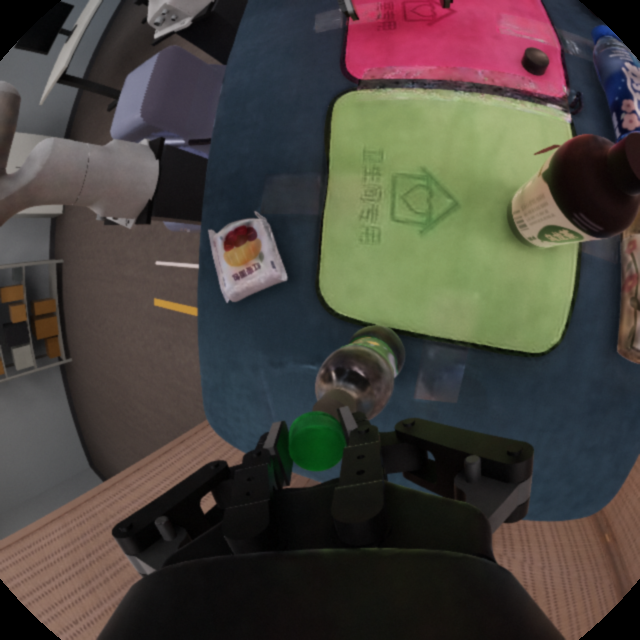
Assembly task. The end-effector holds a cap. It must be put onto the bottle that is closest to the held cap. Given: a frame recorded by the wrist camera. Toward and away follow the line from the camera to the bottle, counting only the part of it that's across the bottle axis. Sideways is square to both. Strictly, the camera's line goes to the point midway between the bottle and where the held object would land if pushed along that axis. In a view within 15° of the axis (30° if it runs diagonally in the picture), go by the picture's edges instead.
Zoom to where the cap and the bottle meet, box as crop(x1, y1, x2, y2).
crop(260, 340, 380, 460)
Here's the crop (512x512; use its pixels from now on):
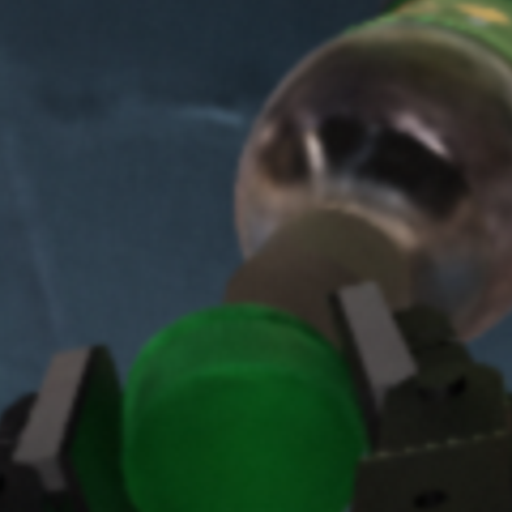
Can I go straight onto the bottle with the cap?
Not yet. Tilt the cap's tail end 20 deg left and 17 deg away from the camera, pivoting on its leading end. Then slide it straight on.
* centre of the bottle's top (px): x=301, y=324
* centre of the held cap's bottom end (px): x=237, y=401
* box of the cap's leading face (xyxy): [123, 301, 351, 493]
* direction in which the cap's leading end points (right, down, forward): [-0.06, -0.12, 0.99]
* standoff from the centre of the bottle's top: 0.0230 m
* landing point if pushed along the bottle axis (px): x=298, y=324
